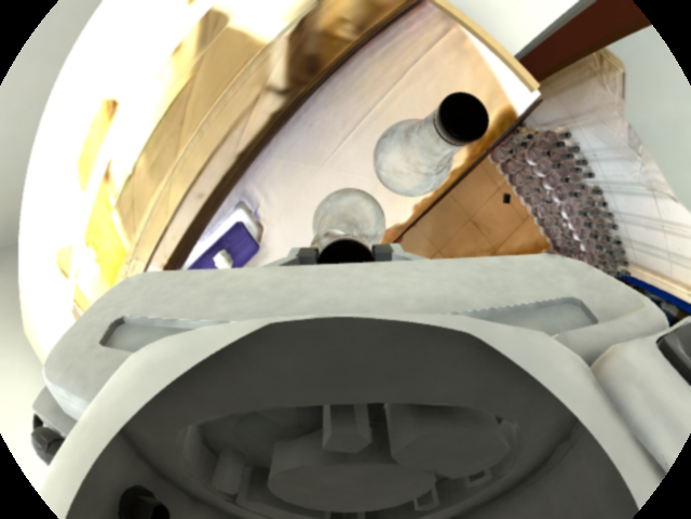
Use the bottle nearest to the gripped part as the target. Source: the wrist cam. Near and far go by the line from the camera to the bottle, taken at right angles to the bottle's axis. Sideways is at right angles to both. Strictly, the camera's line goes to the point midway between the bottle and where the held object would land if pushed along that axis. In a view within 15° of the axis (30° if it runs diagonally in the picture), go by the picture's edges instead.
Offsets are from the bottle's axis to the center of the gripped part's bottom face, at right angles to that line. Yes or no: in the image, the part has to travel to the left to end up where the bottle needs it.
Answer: Yes

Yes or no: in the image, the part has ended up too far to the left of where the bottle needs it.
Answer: No

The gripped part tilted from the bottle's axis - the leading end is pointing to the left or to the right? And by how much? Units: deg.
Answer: 5° left

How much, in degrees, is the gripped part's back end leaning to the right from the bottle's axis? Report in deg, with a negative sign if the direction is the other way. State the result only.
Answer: +5

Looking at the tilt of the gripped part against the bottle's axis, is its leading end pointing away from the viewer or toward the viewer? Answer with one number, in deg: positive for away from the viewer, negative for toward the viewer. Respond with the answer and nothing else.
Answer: +2
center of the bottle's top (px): [328, 256]
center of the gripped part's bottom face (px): [345, 261]
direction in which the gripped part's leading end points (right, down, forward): [-0.01, -0.24, 0.97]
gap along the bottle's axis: 0.53 cm
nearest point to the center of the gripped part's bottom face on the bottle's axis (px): [327, 258]
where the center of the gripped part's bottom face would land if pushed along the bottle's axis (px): [346, 259]
